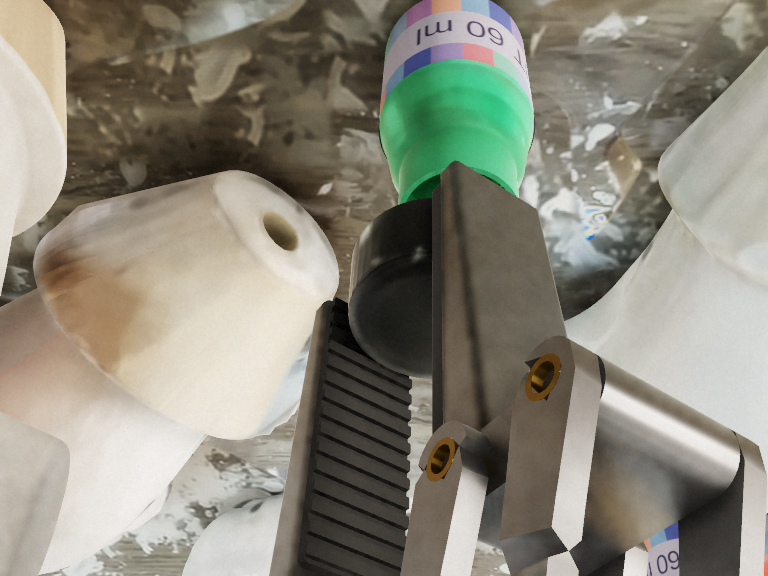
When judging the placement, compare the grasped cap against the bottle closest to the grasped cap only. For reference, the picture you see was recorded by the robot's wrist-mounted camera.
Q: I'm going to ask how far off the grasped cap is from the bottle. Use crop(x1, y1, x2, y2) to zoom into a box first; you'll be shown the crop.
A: crop(330, 100, 620, 390)
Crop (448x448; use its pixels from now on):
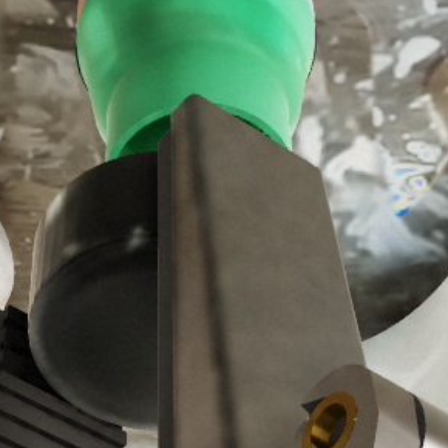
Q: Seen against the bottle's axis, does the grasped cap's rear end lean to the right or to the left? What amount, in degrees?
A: Right, 0.4°
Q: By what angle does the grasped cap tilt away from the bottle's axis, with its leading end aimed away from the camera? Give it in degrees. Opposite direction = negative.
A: -0.4
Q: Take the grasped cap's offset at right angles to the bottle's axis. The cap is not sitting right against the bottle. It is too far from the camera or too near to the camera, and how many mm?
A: Too near to the camera, by 2.2 mm.
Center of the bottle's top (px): (199, 182)
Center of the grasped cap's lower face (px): (164, 255)
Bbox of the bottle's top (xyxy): [103, 101, 296, 256]
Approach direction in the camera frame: [0.04, -0.66, 0.75]
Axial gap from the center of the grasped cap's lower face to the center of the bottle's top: 19.4 mm
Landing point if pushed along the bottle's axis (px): (164, 170)
